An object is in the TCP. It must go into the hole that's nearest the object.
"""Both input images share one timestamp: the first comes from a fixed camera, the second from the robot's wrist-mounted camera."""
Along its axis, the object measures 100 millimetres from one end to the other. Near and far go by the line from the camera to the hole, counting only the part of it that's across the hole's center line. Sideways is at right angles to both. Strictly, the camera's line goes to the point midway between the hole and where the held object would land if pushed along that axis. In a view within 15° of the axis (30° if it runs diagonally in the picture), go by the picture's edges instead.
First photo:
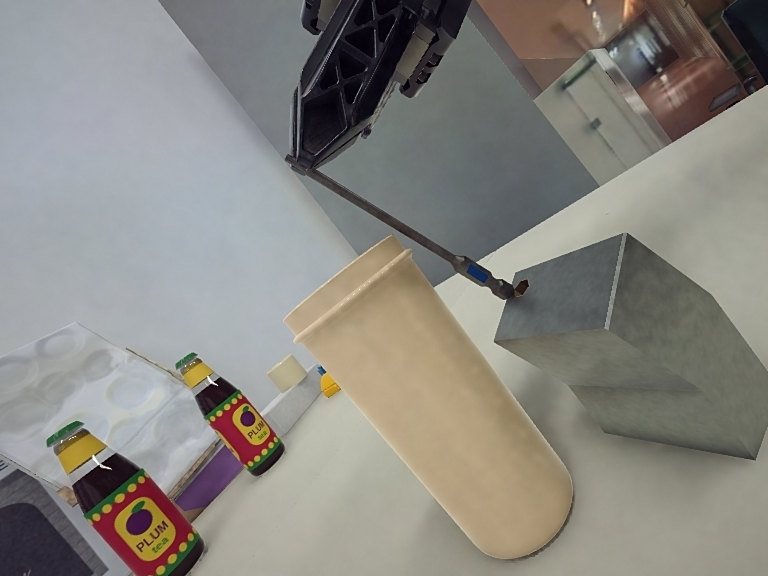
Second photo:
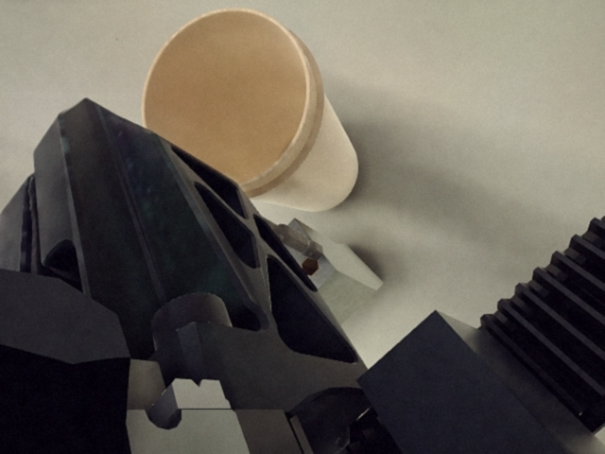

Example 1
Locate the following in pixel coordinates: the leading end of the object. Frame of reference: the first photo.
[509, 293]

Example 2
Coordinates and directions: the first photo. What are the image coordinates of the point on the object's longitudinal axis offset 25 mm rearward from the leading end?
[459, 263]

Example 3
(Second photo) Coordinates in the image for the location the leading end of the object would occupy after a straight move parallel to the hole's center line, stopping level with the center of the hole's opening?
[317, 253]

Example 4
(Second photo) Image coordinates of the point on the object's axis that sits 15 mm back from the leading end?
[296, 241]

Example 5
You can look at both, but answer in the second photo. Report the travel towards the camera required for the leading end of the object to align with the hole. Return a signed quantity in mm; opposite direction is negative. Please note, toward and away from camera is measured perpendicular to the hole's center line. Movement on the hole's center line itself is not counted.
-1

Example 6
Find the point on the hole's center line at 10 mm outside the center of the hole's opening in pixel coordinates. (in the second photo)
[296, 259]

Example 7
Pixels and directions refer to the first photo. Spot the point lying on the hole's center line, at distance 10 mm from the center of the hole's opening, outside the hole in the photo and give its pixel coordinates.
[501, 275]

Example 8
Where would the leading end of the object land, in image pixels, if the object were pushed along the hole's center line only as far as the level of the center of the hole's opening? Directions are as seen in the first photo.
[510, 294]

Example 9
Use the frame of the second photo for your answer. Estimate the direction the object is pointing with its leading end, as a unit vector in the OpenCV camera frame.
[0.53, 0.32, 0.79]

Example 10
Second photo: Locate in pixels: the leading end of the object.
[317, 252]

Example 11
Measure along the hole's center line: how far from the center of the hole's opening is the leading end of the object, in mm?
0 mm

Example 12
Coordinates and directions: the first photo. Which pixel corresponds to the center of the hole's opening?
[521, 288]

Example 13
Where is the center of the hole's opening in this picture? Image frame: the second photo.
[310, 266]

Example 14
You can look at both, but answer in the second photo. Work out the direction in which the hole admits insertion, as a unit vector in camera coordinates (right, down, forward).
[0.53, 0.32, 0.79]

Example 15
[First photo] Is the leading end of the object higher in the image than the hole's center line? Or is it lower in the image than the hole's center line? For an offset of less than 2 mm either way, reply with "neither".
lower
